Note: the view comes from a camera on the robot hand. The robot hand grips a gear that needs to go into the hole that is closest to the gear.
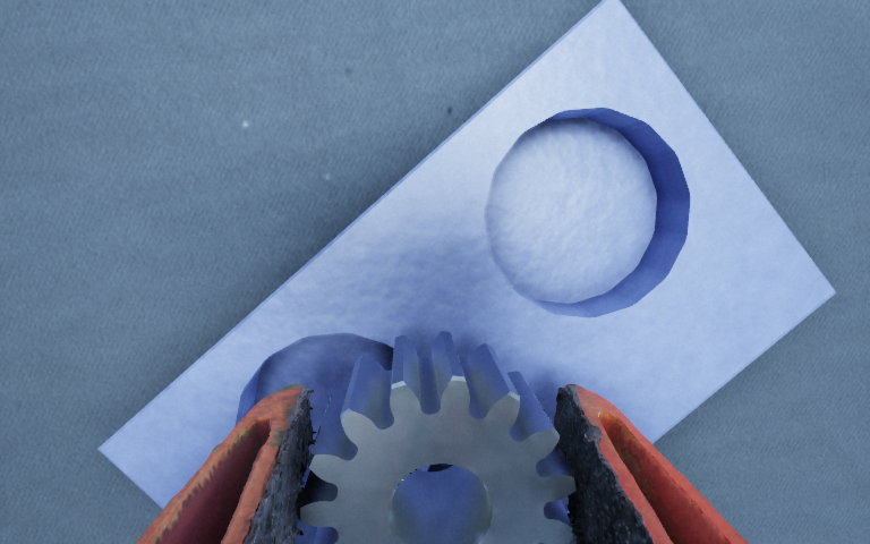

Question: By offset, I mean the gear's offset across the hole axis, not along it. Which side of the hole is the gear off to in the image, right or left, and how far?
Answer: Right, 19.3 mm
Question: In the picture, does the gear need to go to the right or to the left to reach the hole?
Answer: It needs to go to the left.
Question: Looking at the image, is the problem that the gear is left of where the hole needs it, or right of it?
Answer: It's right of it.
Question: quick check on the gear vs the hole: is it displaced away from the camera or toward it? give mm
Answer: toward the camera, 6.1 mm
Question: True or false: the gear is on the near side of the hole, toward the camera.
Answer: True
